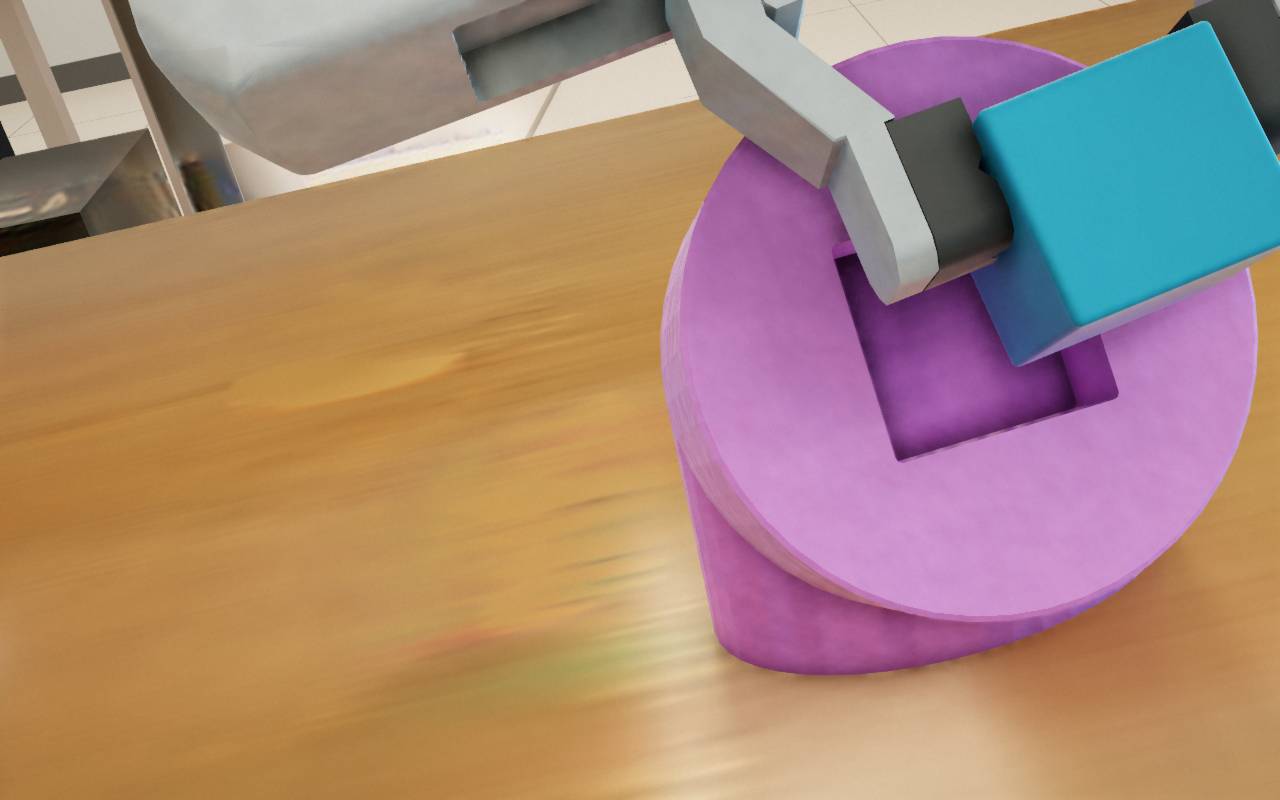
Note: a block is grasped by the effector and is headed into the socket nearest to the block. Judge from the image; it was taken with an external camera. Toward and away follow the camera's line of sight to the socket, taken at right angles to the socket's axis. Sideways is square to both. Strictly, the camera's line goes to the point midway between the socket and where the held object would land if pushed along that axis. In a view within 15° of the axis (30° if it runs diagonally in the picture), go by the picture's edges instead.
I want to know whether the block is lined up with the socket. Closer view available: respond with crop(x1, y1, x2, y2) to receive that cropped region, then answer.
crop(650, 0, 1280, 630)
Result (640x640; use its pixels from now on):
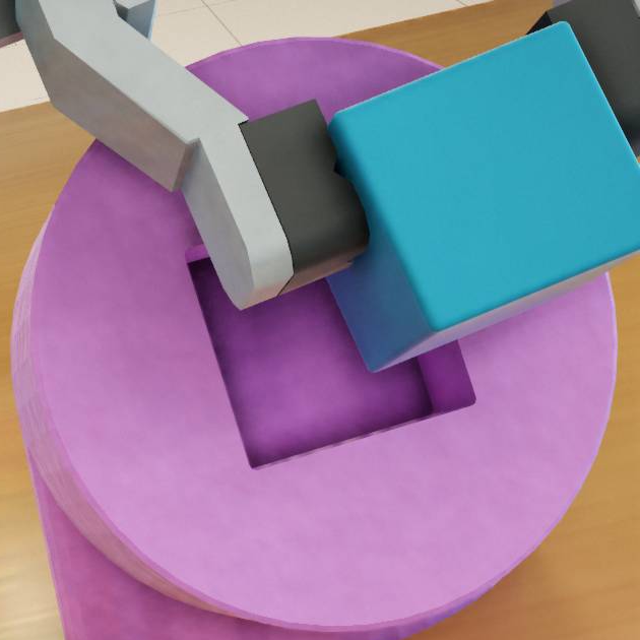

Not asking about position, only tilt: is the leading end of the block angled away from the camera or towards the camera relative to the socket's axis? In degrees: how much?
Away, 4.7 degrees

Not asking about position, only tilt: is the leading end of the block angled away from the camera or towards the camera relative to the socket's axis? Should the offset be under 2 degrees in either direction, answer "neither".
Away

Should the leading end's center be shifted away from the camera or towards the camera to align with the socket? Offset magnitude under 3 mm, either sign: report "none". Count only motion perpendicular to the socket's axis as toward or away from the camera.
Towards

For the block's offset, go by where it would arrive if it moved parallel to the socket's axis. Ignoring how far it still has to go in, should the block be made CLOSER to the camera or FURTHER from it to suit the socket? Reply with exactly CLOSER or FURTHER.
CLOSER

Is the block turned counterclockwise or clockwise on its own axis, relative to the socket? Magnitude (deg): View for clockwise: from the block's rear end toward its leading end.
Counterclockwise, 5.5 degrees

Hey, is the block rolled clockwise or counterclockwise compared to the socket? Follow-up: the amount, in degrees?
Counterclockwise, 5.5 degrees

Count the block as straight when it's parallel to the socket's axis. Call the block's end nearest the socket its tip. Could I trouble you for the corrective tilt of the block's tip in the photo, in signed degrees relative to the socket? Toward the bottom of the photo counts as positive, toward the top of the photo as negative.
-5.0°

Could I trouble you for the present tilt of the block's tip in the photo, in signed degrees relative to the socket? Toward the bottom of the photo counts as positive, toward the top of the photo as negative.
+5.0°

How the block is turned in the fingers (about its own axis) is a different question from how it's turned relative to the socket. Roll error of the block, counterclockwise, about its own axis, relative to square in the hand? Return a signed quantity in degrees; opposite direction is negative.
+1.1

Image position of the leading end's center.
(426, 240)

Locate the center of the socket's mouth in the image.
(330, 327)

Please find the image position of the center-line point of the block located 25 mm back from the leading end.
(491, 182)

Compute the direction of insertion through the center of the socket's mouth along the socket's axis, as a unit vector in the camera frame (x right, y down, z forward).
[-0.08, 0.10, 0.99]

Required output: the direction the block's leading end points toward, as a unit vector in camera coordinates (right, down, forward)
[0.03, 0.14, 0.99]

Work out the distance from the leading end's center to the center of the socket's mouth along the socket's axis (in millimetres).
5.0 mm

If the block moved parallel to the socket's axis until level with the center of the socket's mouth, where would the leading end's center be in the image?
(411, 248)

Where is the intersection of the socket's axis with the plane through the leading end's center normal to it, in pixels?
(343, 321)

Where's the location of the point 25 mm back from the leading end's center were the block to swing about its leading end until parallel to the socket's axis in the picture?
(517, 191)
